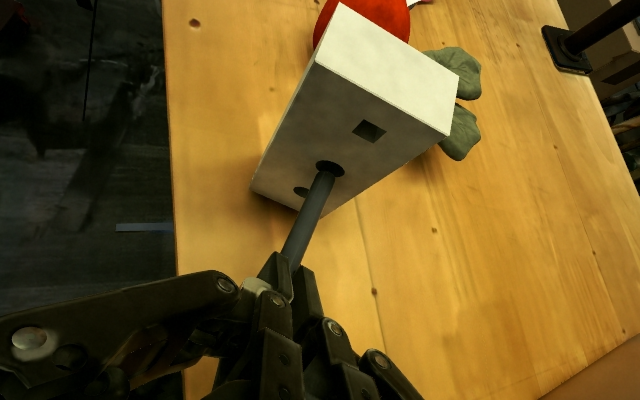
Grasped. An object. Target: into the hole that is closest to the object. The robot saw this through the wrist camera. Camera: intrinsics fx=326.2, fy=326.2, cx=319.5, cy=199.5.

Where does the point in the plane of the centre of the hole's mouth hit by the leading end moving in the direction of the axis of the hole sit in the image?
(328, 171)

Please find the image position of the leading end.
(327, 175)

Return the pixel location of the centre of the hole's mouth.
(329, 169)

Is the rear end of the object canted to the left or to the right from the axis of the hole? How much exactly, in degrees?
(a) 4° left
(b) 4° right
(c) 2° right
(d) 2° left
a

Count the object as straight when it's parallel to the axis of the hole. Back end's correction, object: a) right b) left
a

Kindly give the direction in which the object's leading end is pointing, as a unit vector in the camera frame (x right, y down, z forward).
[0.34, -0.80, 0.49]

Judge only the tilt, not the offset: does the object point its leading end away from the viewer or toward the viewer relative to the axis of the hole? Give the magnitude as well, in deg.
away, 6°

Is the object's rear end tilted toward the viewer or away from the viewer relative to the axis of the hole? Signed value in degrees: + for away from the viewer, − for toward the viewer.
-6

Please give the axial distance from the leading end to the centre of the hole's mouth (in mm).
2 mm

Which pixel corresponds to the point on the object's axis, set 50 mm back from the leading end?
(293, 252)

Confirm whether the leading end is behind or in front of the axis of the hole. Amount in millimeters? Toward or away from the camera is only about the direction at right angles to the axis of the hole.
behind, 3 mm

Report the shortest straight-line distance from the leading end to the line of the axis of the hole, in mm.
3 mm
